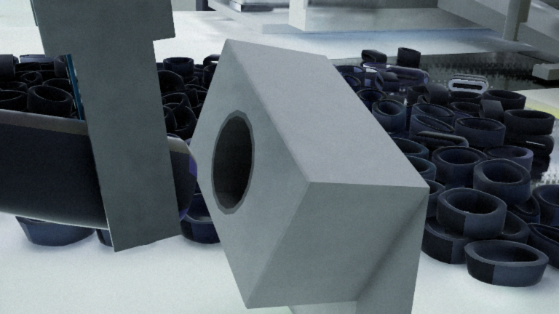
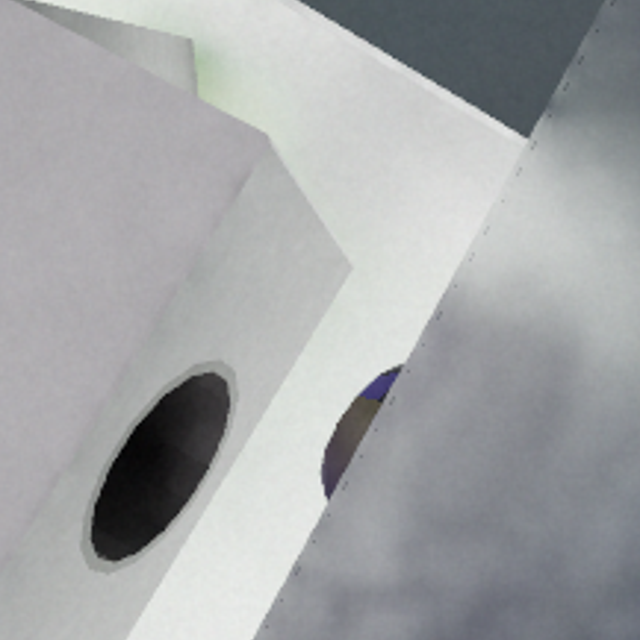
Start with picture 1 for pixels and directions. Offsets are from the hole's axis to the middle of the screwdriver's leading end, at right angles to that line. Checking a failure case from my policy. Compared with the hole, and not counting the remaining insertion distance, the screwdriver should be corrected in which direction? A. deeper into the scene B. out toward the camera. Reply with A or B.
A
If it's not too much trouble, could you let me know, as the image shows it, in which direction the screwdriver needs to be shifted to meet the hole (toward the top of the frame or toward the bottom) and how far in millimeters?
Toward the top of the frame, 8.5 mm
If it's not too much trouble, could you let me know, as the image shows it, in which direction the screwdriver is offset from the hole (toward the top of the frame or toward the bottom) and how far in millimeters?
Toward the bottom of the frame, 8.5 mm
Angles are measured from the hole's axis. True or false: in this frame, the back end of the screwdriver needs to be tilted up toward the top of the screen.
False
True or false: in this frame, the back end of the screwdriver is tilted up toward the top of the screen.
True
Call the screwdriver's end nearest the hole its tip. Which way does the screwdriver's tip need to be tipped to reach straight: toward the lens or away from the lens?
Toward the lens, by 2°.
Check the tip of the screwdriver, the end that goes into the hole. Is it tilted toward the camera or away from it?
Away from it
